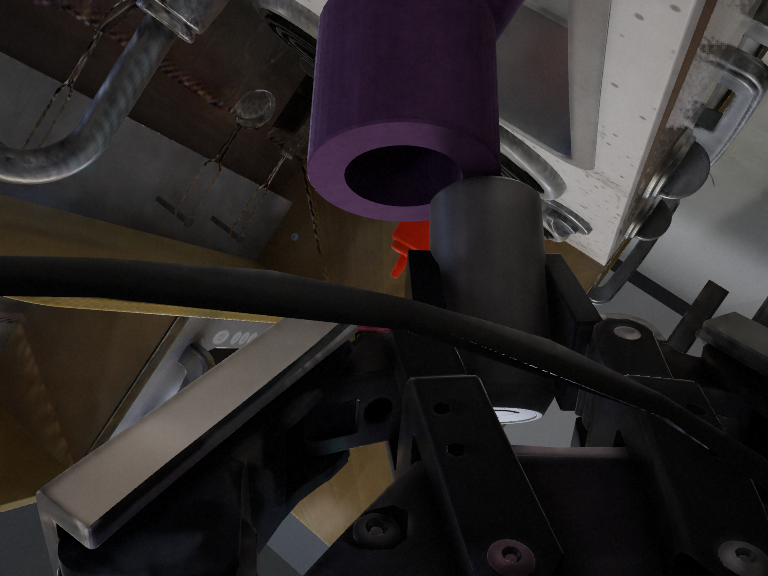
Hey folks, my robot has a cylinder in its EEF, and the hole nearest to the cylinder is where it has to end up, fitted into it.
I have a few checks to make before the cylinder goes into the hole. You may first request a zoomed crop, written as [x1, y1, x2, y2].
[260, 130, 660, 530]
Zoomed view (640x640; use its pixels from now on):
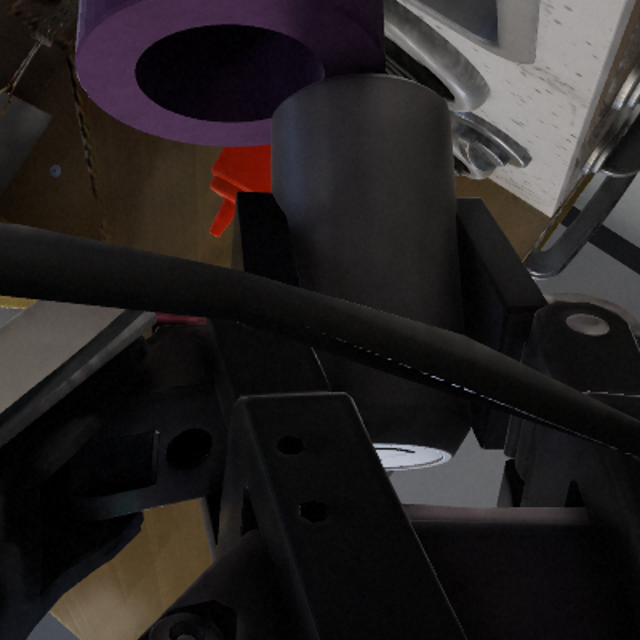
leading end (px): [359, 111]
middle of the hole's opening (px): [229, 77]
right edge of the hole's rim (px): [324, 75]
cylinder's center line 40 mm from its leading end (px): [368, 358]
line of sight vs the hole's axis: 59.3°
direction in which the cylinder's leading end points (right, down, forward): [0.02, -0.94, 0.35]
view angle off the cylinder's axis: 62.1°
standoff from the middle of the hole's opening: 1.3 mm
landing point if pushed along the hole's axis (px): [359, 103]
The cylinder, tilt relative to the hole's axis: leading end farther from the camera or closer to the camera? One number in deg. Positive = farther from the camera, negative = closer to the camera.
-0.9
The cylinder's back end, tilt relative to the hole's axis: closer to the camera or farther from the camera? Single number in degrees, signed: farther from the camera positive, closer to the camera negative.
0.9
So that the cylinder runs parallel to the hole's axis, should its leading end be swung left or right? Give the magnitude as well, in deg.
right, 0.4°
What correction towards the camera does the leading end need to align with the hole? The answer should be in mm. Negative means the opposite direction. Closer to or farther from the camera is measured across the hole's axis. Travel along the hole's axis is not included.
8.8
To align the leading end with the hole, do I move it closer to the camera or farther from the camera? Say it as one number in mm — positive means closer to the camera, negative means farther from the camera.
8.8
